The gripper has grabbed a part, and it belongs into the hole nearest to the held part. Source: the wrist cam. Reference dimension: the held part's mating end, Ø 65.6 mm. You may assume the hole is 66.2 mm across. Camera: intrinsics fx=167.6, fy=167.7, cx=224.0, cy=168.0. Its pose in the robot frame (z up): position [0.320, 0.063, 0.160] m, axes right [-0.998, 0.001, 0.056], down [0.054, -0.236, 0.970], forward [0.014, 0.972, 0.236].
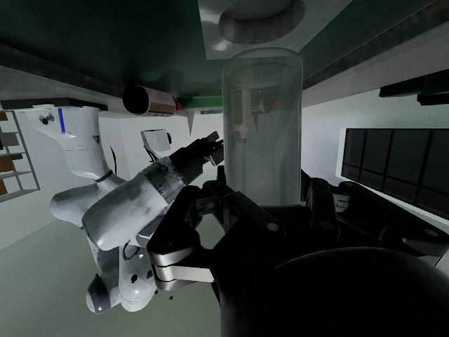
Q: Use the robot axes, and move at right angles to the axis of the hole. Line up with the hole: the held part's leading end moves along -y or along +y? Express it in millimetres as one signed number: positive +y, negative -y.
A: 0
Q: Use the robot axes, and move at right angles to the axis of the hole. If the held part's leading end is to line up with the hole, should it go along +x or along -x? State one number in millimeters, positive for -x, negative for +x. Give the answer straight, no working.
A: 0
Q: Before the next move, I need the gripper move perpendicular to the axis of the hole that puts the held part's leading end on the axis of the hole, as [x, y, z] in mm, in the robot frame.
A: [0.3, -0.5, 0.0]
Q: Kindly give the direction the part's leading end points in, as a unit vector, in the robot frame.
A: [-0.02, 0.13, -0.99]
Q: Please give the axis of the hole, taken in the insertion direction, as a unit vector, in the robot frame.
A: [0.00, 0.00, -1.00]
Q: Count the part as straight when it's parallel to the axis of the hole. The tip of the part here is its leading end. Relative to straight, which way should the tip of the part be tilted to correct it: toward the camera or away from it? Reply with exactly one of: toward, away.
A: toward
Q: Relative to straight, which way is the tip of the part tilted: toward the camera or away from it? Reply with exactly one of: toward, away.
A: away
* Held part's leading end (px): (259, 68)
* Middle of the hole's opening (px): (259, 24)
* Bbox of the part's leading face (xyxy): [222, 45, 301, 83]
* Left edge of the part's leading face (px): (222, 73)
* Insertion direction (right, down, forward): [-0.06, -0.97, -0.24]
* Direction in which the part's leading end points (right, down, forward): [-0.03, -0.99, -0.11]
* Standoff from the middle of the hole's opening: 32 mm
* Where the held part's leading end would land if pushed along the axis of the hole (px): (259, 24)
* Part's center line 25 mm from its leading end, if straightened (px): (259, 99)
